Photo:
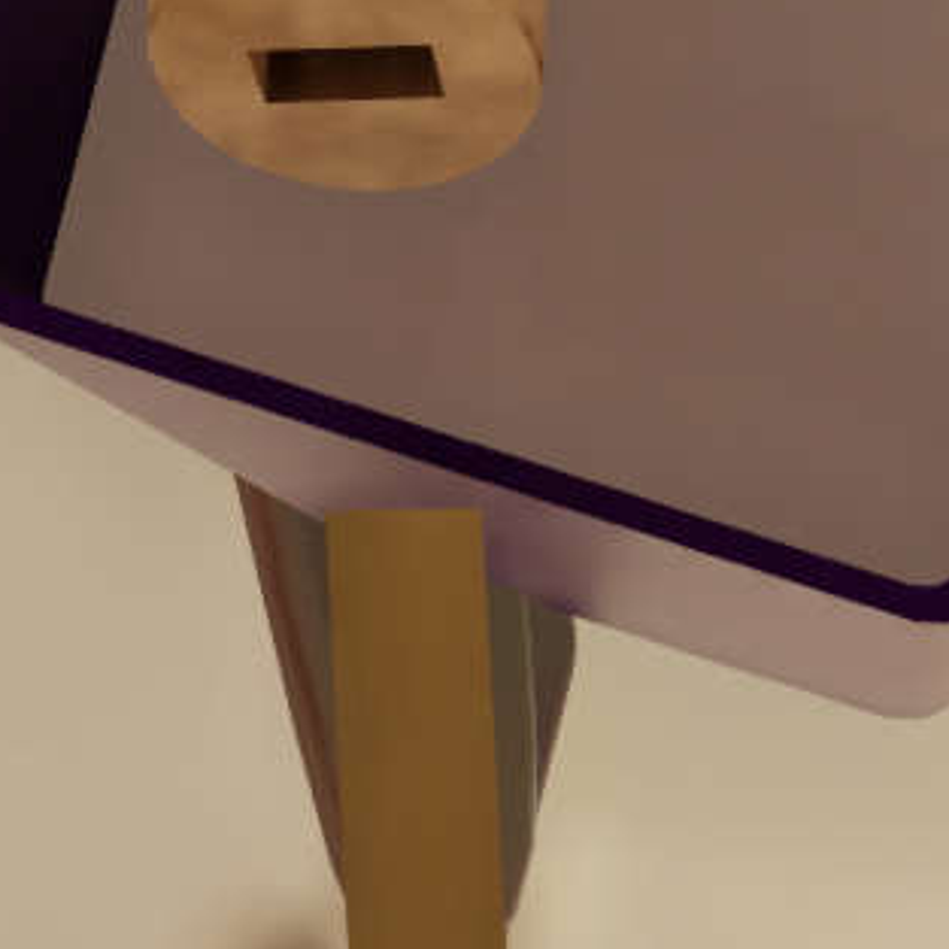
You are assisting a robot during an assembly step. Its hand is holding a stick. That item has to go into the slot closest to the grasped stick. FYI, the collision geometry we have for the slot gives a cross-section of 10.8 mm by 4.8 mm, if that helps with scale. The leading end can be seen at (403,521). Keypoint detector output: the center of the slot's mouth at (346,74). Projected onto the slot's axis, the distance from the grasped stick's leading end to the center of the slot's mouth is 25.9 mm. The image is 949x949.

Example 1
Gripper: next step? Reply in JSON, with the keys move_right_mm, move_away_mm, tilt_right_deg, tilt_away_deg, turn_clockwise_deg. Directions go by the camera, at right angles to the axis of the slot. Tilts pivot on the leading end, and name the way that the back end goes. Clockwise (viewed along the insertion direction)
{"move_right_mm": -4.4, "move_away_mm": -1.9, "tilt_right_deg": -5, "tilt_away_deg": -1, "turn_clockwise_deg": -10}
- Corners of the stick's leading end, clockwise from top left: (325,511), (481,507), (480,531), (327,535)
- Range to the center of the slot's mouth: 19.5 cm
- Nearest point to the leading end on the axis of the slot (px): (327,498)
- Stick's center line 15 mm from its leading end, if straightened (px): (393,769)
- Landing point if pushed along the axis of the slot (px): (421,102)
